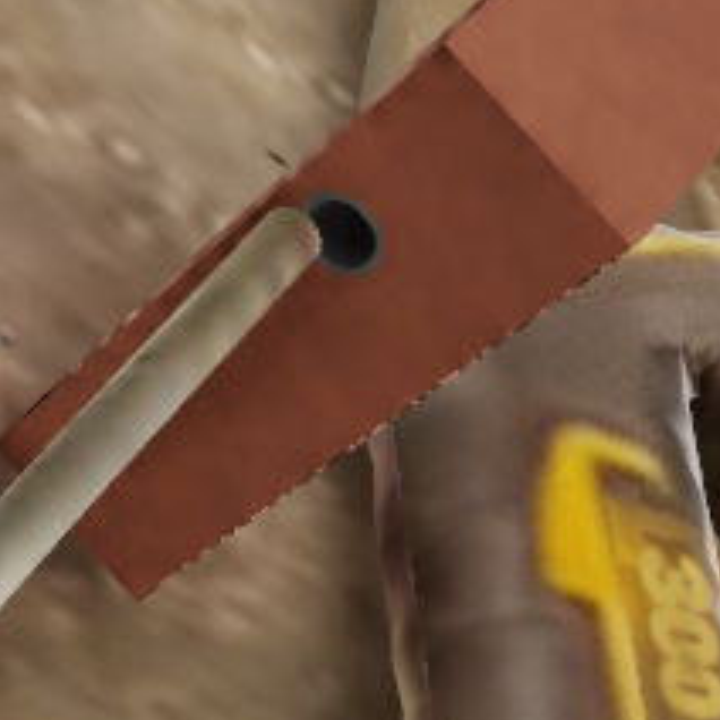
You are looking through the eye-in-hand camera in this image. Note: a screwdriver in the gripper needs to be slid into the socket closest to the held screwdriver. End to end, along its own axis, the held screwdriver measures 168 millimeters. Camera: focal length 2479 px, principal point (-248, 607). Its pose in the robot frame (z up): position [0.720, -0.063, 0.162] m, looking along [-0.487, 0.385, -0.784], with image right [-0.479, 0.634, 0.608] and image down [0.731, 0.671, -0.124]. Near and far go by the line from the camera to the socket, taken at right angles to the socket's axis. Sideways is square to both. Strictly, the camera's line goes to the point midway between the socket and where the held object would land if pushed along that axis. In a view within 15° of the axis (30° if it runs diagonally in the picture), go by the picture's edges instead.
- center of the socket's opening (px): (341, 234)
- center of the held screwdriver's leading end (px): (295, 231)
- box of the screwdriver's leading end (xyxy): [267, 203, 324, 259]
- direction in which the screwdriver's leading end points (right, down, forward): [0.60, -0.56, 0.58]
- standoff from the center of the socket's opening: 2 mm
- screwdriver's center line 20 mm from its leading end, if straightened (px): (178, 344)
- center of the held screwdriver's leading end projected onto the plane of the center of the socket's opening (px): (305, 222)
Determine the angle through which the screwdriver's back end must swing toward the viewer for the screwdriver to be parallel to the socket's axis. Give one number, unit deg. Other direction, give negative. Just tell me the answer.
-0.9
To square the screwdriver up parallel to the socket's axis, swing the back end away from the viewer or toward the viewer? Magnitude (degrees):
0.9° away
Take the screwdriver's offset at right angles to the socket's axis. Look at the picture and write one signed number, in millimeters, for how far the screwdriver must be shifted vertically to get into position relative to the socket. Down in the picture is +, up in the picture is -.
+3 mm
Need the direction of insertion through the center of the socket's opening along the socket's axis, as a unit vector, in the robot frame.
[-0.97, 0.23, 0.00]
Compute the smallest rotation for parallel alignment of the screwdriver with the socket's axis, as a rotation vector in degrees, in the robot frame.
[0, 1, 0]
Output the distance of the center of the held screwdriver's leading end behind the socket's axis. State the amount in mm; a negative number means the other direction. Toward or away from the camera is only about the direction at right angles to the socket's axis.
2
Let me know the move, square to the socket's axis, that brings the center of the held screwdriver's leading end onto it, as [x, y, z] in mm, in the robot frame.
[0.5, 2.0, 2.9]
